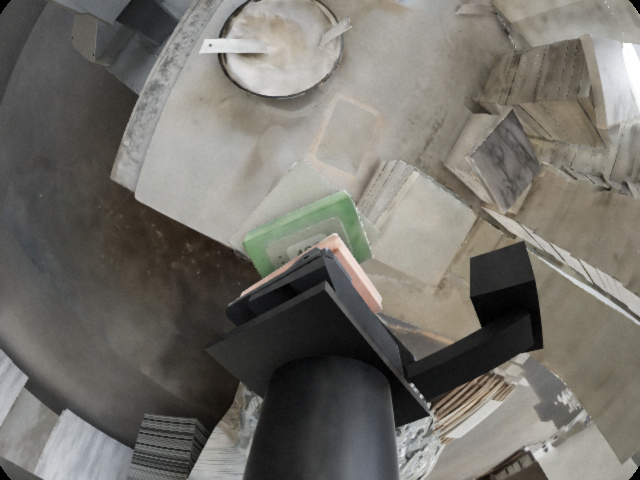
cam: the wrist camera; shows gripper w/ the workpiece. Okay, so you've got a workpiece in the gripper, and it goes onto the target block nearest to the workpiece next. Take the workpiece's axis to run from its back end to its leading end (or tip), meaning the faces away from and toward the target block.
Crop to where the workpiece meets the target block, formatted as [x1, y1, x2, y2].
[160, 160, 410, 410]
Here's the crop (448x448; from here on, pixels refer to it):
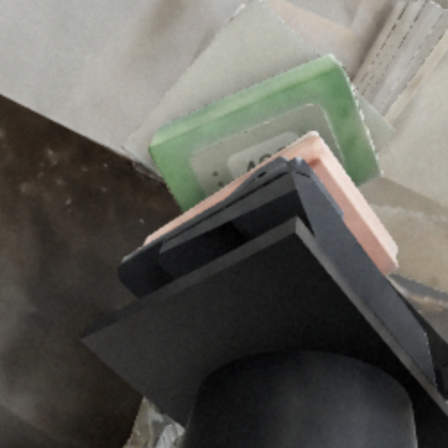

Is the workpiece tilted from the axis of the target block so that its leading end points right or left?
Right

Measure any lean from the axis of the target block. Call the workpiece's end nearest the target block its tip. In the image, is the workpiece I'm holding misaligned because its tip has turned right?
Yes

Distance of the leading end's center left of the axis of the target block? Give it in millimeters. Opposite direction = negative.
6

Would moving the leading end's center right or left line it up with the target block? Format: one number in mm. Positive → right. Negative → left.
6

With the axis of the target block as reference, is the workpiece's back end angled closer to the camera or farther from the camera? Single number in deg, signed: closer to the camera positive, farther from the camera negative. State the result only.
1

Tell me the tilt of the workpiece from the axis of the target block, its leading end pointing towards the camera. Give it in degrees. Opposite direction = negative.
-1

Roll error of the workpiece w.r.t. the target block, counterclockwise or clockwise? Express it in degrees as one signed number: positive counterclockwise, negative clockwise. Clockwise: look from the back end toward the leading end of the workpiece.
13

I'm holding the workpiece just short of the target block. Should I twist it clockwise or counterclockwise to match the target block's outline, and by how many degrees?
Clockwise, 13 degrees.

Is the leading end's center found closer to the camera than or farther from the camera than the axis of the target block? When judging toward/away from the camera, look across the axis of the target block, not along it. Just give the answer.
Farther

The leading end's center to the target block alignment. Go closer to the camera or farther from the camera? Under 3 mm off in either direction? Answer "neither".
Closer
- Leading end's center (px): [265, 236]
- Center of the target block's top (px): [268, 164]
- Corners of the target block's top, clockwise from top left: [145, 149], [344, 64], [384, 177], [203, 250]
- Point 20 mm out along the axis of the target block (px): [271, 183]
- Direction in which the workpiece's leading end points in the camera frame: [0.00, -0.35, 0.94]
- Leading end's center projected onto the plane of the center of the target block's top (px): [263, 227]
